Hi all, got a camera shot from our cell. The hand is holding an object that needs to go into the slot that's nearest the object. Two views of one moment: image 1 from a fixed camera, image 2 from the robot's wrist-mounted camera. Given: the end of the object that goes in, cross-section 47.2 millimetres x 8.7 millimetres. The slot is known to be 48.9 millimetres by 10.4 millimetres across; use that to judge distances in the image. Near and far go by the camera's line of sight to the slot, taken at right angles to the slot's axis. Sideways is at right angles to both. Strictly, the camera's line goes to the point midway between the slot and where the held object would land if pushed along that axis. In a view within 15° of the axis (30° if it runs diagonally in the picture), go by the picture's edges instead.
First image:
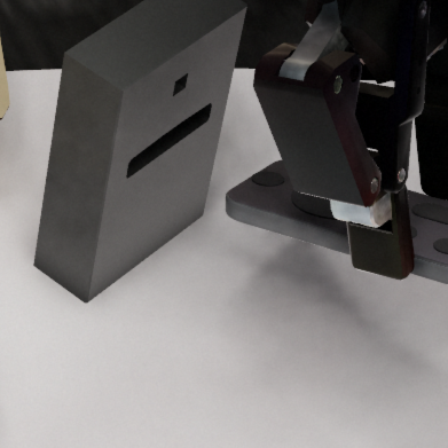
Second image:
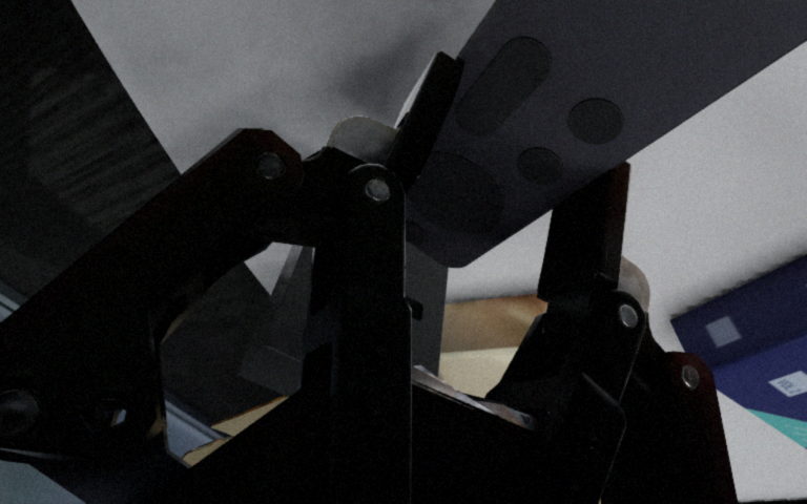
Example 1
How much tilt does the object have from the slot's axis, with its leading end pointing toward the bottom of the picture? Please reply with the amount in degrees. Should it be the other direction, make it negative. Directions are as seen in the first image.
15

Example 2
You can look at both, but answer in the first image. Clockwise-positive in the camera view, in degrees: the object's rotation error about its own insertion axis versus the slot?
11°

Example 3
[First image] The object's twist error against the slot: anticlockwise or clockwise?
The twist error is clockwise.

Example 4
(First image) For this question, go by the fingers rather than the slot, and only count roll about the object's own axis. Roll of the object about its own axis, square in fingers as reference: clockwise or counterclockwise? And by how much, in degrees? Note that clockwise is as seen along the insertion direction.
Clockwise, 11°

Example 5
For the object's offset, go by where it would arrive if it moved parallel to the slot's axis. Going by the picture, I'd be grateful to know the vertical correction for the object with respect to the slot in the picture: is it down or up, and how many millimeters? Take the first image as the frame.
Down, 2.5 mm

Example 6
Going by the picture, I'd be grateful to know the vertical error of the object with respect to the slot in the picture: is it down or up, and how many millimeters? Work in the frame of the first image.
Up, 2.5 mm

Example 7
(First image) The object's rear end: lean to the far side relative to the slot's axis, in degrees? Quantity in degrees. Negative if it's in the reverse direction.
-8

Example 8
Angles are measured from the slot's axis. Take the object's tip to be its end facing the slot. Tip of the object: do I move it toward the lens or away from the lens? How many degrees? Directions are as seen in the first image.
Toward the lens, 8°

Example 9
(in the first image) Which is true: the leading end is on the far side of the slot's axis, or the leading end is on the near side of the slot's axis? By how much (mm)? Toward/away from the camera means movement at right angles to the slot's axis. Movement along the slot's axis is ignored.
Far side, 6.5 mm
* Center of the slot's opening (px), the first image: (169, 139)
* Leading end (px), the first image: (249, 184)
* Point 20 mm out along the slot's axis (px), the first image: (211, 167)
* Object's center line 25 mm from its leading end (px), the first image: (308, 201)
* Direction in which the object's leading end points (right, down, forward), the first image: [-0.80, -0.23, 0.56]
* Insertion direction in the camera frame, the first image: [-0.73, -0.51, 0.46]
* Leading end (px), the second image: (408, 233)
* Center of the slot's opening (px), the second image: (375, 289)
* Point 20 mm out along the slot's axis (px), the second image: (401, 265)
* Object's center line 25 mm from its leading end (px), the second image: (439, 203)
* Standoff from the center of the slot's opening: 33.6 mm
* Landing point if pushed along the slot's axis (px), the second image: (364, 277)
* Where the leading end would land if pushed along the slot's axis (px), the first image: (179, 137)
